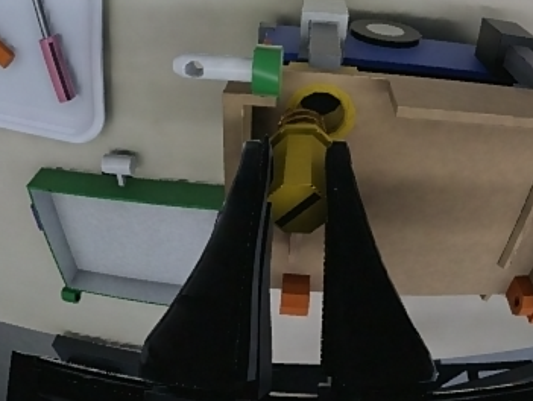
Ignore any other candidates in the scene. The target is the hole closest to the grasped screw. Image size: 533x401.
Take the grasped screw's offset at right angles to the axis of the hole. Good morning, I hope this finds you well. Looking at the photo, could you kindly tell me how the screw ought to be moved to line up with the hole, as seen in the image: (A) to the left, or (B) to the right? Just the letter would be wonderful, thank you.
B
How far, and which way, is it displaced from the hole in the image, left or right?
7 mm left
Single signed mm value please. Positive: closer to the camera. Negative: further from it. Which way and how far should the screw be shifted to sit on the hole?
3
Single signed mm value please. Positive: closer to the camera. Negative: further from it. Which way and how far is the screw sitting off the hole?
-3
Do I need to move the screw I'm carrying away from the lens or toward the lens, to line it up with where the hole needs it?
I need to move it toward the lens.
